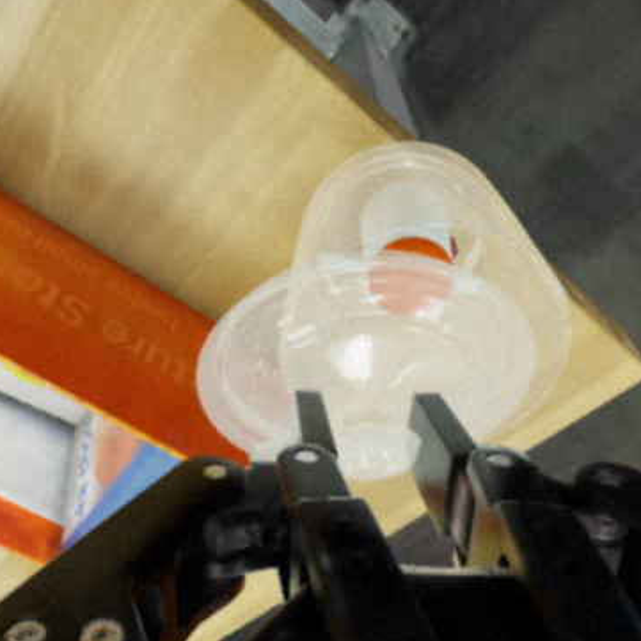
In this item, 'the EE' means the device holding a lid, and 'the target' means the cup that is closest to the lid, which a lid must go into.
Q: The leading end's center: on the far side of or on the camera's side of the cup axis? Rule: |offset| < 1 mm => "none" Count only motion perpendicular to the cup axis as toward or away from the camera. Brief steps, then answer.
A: Leading end at [357, 360], cup at [419, 354]
Gap along the axis ≈ 14.5 mm
Pushed straight in, it lands at [356, 333]
Its miss has a component of 28.6 px towards the camera
Scale that way ≈ 2.6 px/mm
Offset = 28.6 / 2.6 = 11.0 mm
Answer: camera's side
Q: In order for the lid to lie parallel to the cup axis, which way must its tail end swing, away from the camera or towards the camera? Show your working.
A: If it were straight, the lid would be seen about 36° from end-on
It's seen about 49° from end-on
Its tail end leans 49 - 36 = 13° away from the camera, so its leading end points towards the camera
Answer: towards
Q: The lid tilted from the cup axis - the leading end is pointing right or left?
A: left
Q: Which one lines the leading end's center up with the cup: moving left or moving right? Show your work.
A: Leading end at [357, 360], cup at [419, 354]
Gap along the axis ≈ 14.5 mm
Pushed straight in, it lands at [356, 333]
Its miss has a component of 60.1 px left
Scale that way ≈ 3.25 px/mm
Offset = 60.1 / 3.25 = 18.5 mm
Answer: right
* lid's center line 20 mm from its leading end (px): [364, 415]
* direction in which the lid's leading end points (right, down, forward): [0.03, -0.75, 0.66]
